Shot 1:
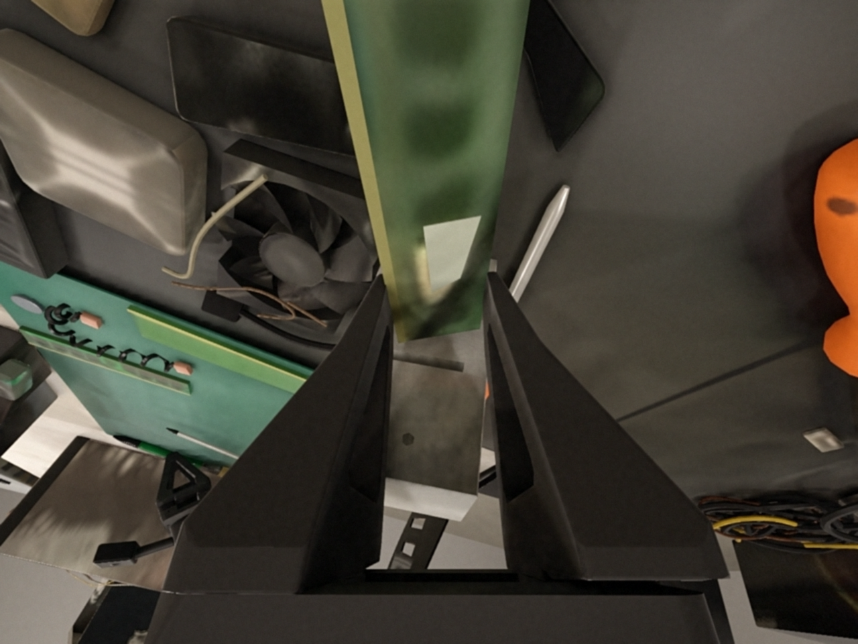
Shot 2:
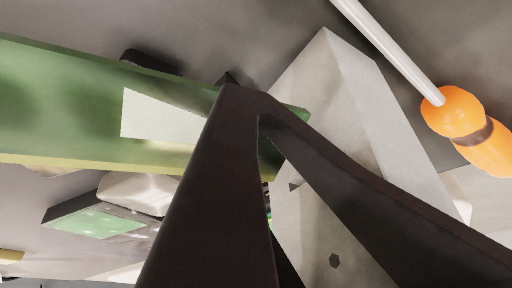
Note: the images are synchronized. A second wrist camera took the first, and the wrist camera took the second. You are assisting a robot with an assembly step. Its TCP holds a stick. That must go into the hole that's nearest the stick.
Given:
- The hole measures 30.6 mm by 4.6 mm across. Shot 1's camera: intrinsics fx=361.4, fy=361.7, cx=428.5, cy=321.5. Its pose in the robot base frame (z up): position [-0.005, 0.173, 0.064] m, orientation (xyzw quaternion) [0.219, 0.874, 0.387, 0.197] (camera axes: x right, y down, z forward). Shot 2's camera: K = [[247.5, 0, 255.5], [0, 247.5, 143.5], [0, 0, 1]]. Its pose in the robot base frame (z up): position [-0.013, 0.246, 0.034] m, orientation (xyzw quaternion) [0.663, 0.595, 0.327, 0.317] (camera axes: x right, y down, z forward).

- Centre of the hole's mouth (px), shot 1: (424,360)
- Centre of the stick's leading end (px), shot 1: (438,331)
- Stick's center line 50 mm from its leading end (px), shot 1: (434,226)
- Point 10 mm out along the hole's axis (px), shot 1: (426,345)
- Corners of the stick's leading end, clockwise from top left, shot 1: (396,333), (477,320), (480,329), (398,343)
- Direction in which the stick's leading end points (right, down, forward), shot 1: [0.04, 0.54, 0.84]
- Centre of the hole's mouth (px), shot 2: (314,171)
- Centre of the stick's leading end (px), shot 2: (288,147)
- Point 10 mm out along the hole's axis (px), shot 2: (293,164)
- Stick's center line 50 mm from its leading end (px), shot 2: (132,123)
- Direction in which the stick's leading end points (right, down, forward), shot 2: [0.88, 0.13, 0.46]
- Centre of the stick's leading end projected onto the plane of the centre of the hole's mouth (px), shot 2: (318,158)
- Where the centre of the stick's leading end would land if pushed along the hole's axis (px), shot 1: (435,353)
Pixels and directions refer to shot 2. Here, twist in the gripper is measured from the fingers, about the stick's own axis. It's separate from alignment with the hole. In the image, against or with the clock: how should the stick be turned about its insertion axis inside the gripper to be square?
with the clock
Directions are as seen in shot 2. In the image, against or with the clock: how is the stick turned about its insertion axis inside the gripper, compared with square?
against the clock
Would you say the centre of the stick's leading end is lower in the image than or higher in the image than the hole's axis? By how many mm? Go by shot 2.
Higher, 5 mm
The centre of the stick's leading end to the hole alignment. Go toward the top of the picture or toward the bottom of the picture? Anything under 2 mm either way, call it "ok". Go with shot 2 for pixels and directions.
Down
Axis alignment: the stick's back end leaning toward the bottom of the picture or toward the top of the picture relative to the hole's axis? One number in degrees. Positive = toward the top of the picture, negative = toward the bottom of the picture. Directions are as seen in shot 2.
-8
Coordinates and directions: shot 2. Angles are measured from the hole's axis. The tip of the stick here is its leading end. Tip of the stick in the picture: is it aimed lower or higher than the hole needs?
higher
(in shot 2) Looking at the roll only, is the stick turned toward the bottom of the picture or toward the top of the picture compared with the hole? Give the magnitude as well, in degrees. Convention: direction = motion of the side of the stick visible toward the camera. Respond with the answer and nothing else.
Up, 20°
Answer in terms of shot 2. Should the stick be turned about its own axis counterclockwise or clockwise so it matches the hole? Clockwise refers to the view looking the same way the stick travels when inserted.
Clockwise
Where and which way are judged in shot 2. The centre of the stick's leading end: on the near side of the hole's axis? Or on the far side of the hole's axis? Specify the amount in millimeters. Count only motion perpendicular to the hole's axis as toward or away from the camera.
0 mm
